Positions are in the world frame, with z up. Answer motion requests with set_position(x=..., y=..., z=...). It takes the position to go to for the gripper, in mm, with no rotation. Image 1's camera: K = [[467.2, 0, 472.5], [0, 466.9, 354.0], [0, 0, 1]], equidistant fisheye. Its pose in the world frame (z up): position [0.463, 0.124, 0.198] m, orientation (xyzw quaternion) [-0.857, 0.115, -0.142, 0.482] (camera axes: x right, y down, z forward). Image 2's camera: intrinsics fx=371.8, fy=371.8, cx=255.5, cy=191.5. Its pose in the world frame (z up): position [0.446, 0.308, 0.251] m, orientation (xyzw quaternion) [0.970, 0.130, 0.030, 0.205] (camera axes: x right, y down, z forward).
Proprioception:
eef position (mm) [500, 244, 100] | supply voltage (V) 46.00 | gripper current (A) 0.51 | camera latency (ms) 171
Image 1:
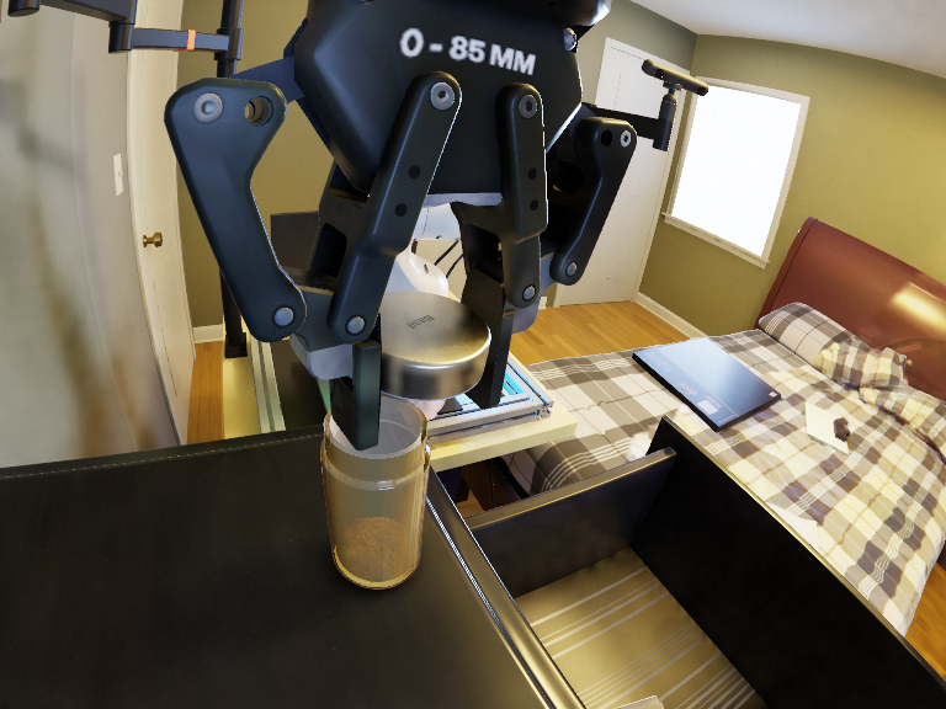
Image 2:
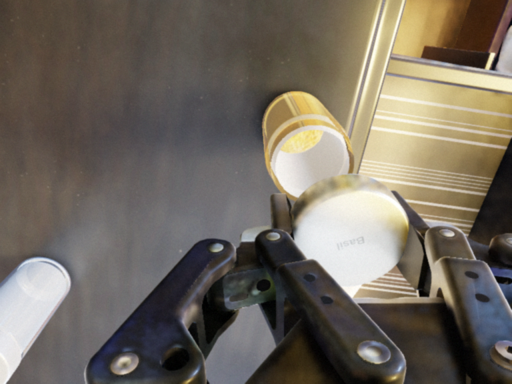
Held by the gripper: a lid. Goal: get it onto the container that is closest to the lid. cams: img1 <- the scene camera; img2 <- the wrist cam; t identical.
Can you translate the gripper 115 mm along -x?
set_position(x=385, y=244, z=100)

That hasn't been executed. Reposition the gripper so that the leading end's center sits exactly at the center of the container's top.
set_position(x=489, y=253, z=55)
